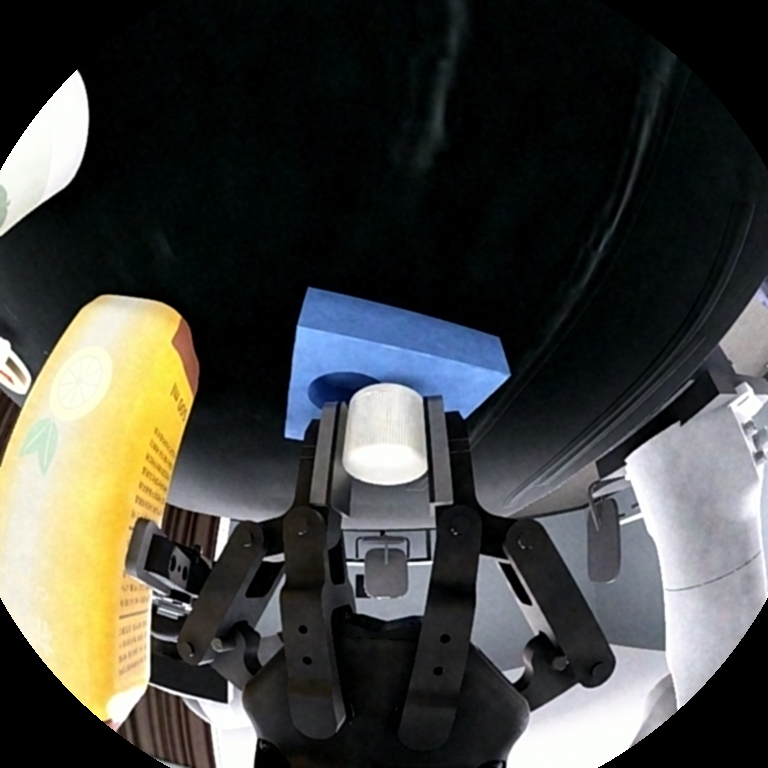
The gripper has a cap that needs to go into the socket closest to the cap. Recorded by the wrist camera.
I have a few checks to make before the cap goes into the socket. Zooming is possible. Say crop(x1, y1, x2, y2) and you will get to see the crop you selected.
crop(240, 270, 520, 550)
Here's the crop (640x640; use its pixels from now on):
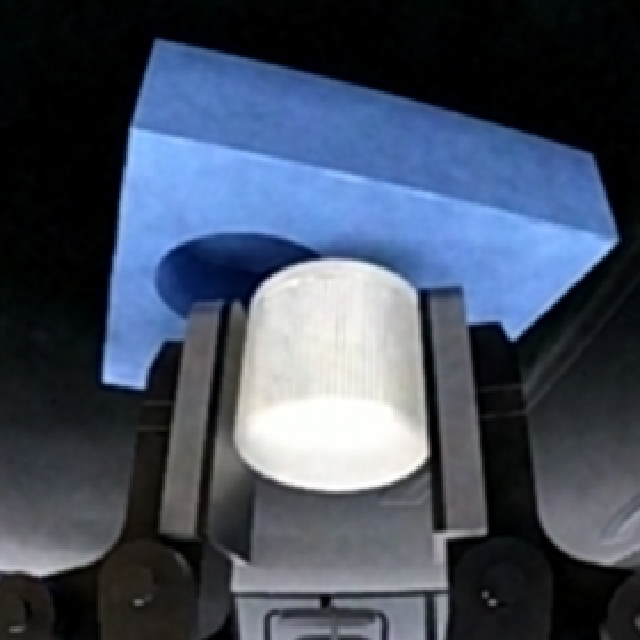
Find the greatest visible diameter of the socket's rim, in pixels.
187 px
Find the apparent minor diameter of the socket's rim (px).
102 px
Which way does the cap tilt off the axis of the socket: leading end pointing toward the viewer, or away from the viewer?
away
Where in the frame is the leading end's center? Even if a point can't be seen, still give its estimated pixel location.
(337,317)
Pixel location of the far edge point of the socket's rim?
(250,335)
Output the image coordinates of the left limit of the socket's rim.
(155,286)
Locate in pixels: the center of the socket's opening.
(247,289)
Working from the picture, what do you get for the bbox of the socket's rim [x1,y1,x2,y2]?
[154, 232, 340, 335]
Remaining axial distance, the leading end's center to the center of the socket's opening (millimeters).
5 mm
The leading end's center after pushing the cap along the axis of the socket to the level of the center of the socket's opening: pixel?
(336,290)
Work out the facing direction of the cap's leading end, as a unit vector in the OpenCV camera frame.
[0.03, -0.73, 0.68]
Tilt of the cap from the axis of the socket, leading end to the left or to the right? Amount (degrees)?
right, 3 degrees
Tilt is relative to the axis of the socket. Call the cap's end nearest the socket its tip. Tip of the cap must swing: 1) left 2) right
1
